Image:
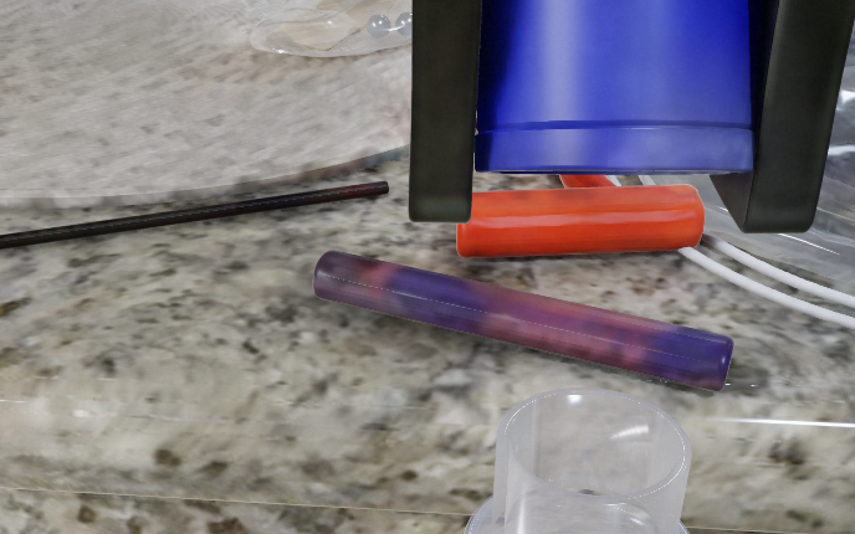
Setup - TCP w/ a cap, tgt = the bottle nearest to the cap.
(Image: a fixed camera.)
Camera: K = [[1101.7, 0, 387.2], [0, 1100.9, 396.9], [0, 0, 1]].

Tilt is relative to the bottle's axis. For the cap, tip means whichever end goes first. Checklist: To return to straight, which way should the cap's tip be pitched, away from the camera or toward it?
The tip should be pitched 25° away from the camera.
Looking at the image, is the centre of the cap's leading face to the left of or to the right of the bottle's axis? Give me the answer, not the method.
Left
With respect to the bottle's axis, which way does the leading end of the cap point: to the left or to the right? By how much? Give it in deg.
5 degrees right
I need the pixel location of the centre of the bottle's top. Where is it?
[593, 441]
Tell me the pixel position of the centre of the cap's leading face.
[611, 172]
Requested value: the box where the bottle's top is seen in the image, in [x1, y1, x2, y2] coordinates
[496, 386, 691, 505]
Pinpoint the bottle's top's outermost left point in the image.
[496, 429]
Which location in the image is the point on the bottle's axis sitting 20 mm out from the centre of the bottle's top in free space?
[610, 310]
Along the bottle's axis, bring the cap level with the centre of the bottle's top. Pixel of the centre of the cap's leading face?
[579, 438]
